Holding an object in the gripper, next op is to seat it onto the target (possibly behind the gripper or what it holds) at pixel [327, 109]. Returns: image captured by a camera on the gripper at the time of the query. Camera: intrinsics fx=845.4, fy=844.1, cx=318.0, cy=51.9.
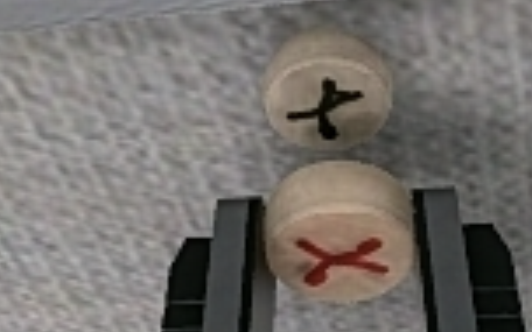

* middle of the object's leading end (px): [340, 206]
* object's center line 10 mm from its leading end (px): [340, 254]
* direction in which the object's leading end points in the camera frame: [0.02, -0.61, 0.79]
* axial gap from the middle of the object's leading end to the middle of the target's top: 23.9 mm
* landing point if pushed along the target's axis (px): [338, 110]
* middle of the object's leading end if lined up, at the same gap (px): [327, 205]
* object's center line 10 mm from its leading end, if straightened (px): [340, 254]
